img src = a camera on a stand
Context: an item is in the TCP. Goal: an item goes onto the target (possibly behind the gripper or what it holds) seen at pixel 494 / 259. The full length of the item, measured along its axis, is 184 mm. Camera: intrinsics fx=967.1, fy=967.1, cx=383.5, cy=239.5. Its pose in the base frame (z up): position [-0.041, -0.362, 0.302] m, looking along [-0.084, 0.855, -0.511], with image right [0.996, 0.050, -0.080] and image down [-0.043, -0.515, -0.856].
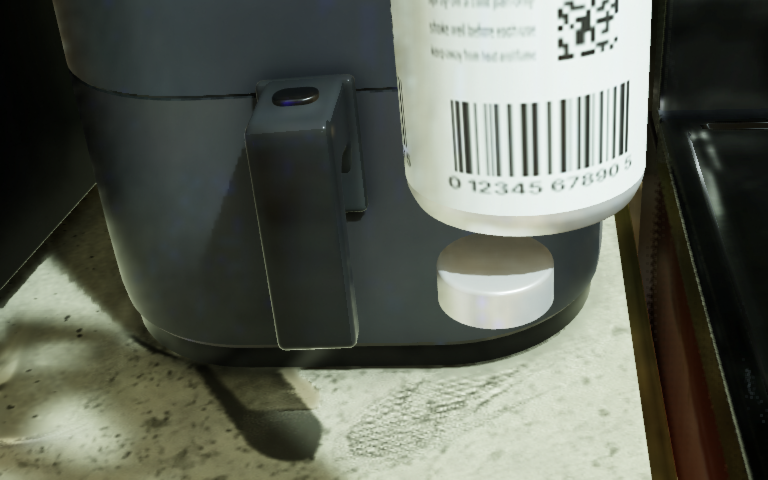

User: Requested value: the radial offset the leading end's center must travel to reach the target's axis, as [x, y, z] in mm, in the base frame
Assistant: [-7.4, -12.8, 0.0]
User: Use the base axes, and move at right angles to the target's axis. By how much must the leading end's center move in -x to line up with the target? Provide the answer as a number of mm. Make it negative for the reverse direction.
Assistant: 7.4
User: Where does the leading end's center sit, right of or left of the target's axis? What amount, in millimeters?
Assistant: Right, 6.7 mm
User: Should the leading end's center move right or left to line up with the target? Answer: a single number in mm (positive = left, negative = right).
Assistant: 6.7
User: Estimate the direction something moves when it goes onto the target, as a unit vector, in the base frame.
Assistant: [0.00, 0.00, -1.00]
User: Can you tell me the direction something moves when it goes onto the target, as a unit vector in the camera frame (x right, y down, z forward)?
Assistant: [0.08, 0.86, 0.51]
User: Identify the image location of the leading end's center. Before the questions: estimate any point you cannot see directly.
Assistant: [523, 186]
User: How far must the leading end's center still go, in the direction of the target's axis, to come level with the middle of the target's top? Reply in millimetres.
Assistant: 11.2 mm
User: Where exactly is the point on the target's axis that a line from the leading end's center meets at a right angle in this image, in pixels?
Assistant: [493, 215]
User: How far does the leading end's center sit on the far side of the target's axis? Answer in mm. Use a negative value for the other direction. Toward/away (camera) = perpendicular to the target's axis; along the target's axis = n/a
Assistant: 13.2
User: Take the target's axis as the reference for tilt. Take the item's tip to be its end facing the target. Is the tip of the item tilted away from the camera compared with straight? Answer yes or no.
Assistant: no
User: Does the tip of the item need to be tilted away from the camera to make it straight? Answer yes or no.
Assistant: yes
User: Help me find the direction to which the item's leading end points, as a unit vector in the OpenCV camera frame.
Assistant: [0.09, 0.88, 0.47]
